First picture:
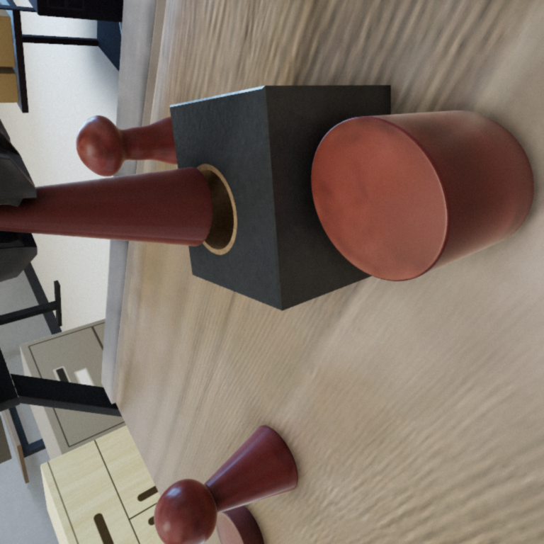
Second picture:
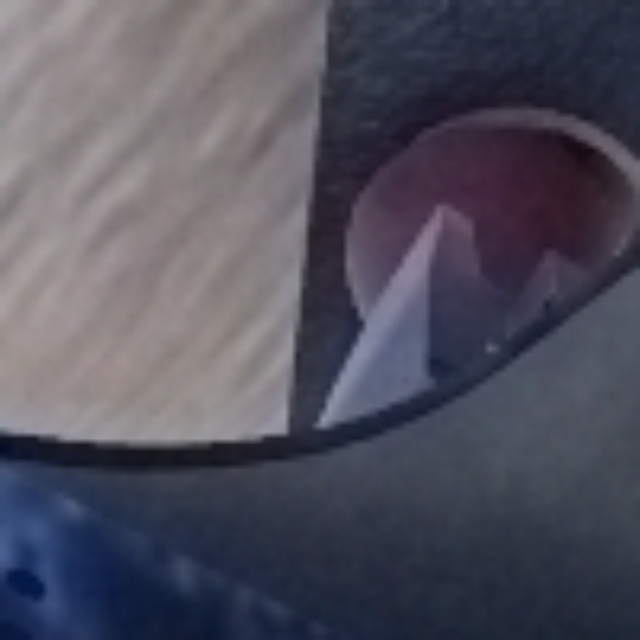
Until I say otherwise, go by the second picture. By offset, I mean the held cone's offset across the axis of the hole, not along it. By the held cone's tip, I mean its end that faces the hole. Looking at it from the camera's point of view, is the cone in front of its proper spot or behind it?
front
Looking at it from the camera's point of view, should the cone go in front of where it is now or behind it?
behind
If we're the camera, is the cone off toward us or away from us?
toward us
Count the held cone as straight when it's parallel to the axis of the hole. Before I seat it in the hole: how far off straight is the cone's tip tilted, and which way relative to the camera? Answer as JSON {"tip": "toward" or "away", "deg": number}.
{"tip": "away", "deg": 8}
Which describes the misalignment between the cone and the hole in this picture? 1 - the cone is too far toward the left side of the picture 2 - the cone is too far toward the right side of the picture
1
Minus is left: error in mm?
-3.0 mm
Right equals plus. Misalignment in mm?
-3.0 mm
